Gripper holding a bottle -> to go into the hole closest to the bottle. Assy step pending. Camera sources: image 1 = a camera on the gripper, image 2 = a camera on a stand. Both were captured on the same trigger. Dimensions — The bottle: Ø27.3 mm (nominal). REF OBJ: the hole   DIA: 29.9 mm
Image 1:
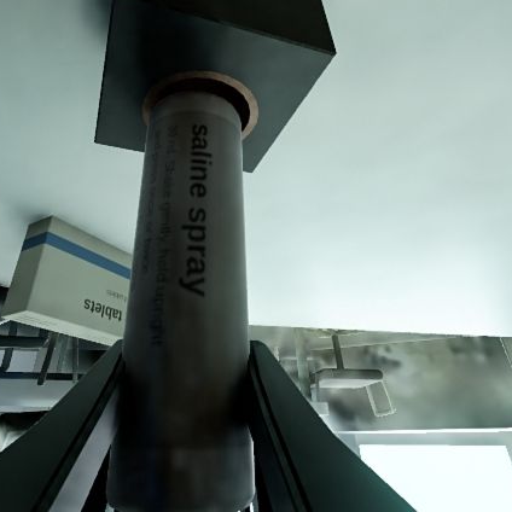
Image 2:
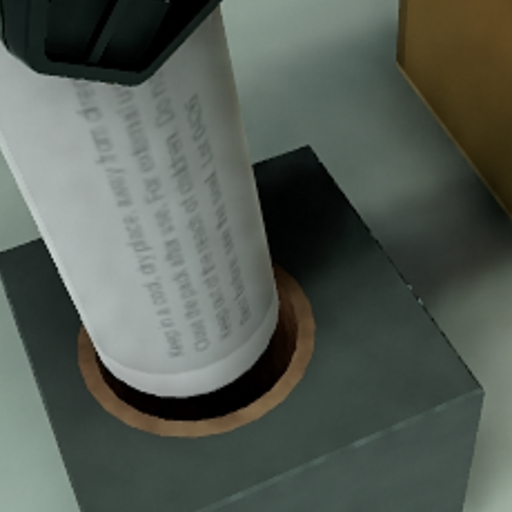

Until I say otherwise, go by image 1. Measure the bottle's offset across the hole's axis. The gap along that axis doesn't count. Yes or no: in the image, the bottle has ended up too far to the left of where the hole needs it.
Yes
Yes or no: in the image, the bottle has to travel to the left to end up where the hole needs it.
No
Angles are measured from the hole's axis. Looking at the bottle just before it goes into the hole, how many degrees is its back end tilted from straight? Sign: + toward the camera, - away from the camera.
-4.9°
